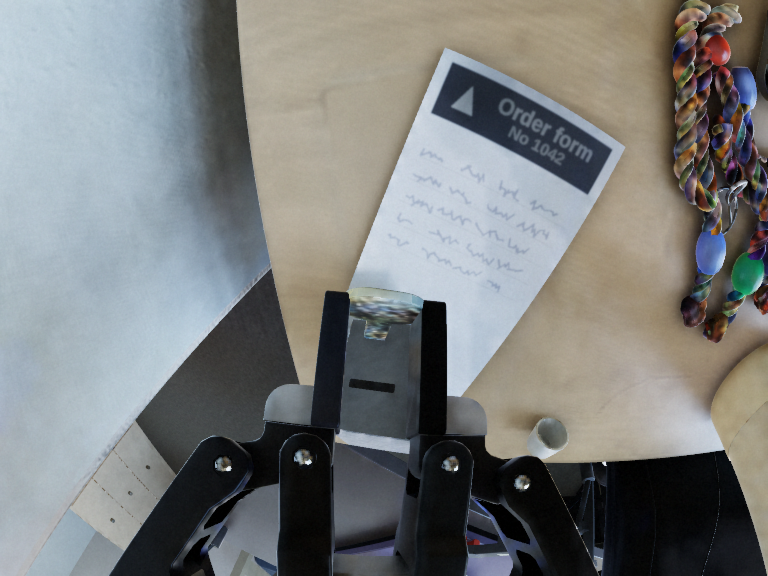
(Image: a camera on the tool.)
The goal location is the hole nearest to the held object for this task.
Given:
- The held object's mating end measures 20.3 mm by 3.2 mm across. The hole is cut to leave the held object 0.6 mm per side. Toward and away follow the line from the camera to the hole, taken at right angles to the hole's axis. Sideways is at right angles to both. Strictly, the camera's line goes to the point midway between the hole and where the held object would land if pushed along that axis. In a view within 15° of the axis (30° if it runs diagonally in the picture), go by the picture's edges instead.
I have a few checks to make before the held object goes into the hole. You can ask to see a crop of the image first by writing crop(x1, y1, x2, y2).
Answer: crop(230, 180, 460, 410)
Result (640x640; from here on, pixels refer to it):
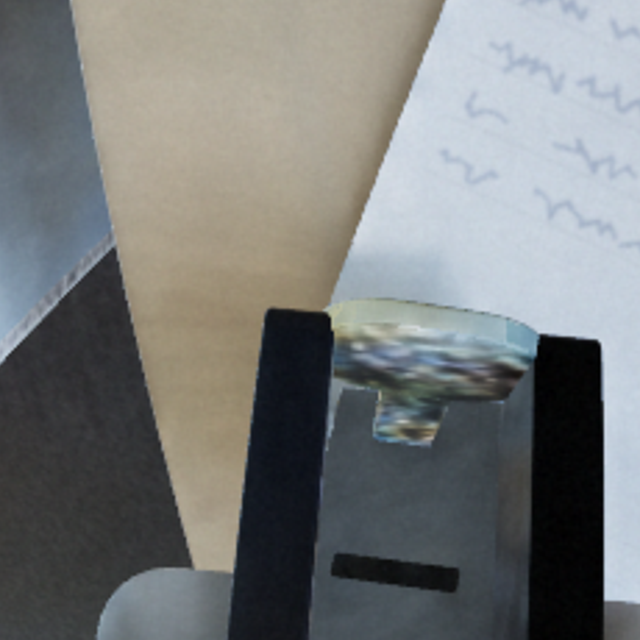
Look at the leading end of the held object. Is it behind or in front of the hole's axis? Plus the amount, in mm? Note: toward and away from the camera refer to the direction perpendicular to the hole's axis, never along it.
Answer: Behind, 9.6 mm
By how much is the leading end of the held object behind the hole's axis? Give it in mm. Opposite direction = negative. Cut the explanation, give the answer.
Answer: 9.6
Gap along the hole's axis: 27.1 mm
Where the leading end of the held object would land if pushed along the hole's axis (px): (425, 503)
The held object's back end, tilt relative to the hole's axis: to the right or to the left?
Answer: Right
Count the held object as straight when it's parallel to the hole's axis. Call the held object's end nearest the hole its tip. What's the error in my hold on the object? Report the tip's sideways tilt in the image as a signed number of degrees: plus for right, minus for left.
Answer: -6°
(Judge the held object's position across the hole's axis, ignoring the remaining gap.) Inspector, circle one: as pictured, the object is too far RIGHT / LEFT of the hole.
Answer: Right
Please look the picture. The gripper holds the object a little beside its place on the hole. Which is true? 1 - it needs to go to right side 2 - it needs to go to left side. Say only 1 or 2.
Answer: 2
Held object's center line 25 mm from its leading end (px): (416, 391)
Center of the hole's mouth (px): (394, 572)
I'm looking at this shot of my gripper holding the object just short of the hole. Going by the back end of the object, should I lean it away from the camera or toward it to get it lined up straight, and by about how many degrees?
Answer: Away from the camera, 18°
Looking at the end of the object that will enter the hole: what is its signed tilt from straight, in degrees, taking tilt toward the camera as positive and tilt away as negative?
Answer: -18°
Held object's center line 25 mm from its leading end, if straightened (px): (373, 343)
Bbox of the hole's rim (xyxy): [329, 551, 460, 593]
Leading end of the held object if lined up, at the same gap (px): (365, 511)
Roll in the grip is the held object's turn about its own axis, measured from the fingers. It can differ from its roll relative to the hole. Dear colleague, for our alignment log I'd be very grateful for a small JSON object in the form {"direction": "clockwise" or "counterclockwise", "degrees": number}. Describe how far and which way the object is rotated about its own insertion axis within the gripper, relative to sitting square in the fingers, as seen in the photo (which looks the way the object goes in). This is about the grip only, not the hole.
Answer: {"direction": "clockwise", "degrees": 3}
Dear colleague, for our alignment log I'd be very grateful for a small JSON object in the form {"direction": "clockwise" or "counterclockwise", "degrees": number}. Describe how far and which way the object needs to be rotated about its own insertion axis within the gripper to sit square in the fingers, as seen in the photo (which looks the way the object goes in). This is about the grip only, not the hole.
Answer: {"direction": "counterclockwise", "degrees": 3}
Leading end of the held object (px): (402, 432)
